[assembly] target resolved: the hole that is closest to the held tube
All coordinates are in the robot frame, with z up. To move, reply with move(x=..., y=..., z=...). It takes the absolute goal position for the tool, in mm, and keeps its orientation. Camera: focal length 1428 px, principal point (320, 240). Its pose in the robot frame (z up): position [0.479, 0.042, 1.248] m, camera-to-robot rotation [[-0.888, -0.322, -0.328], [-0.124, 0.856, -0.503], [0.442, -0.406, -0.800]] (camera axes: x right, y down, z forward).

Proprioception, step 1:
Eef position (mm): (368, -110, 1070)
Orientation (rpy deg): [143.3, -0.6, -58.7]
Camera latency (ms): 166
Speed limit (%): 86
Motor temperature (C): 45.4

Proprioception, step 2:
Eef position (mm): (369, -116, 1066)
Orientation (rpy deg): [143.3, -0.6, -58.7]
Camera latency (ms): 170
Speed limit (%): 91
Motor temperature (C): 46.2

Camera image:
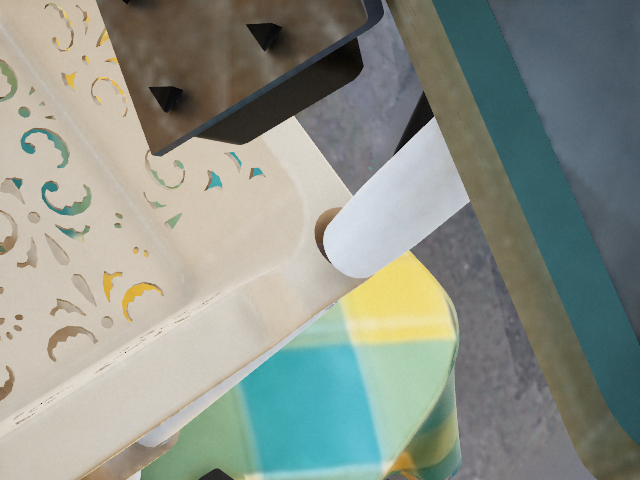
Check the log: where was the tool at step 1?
(368, -110, 1070)
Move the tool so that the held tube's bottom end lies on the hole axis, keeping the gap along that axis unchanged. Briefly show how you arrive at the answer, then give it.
Now at (369, -116, 1066)
Move by (-2, -6, 0)
x: 369 - 2 = 367
y: -116 - 6 = -122
z: 1066 + 0 = 1066
So: move(x=367, y=-122, z=1066)
